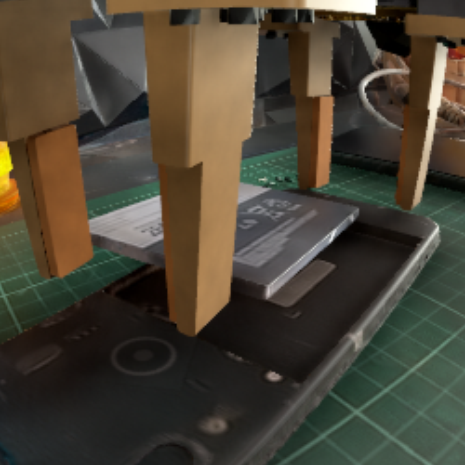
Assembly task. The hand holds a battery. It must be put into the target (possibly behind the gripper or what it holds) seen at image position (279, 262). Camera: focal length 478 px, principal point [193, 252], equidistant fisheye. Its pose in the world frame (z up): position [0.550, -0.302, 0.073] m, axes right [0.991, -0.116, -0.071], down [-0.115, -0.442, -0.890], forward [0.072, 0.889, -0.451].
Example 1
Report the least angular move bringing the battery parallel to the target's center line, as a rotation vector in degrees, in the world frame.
[3, -7, 0]
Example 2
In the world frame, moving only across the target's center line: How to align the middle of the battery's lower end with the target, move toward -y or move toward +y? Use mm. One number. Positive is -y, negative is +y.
14.6
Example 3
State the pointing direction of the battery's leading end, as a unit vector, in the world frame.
[-0.12, -0.06, -0.99]
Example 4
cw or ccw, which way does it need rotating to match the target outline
cw
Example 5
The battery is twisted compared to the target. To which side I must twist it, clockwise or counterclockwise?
Clockwise
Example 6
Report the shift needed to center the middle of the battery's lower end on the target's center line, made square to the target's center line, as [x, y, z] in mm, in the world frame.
[10.8, -14.6, 0.0]
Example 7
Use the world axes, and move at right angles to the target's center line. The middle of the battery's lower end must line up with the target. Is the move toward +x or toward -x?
+x
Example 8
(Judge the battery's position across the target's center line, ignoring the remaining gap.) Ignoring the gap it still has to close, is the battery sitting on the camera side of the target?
No
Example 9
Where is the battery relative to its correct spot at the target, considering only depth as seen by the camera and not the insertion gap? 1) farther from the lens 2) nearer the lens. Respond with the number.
1
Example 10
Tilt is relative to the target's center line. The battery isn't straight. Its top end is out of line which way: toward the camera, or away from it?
away
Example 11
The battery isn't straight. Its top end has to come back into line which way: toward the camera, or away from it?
toward
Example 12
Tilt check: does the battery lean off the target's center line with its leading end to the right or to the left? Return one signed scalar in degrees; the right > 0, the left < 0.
-6.1
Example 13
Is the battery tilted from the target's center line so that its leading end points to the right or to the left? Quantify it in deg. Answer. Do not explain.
6.1° left
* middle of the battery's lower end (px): [232, 226]
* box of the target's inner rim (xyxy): [100, 199, 423, 385]
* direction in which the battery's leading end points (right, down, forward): [-0.04, 0.92, 0.39]
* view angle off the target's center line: 61.7°
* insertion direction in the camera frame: [0.07, 0.89, 0.45]
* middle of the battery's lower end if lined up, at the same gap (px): [279, 242]
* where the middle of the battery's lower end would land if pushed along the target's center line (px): [233, 245]
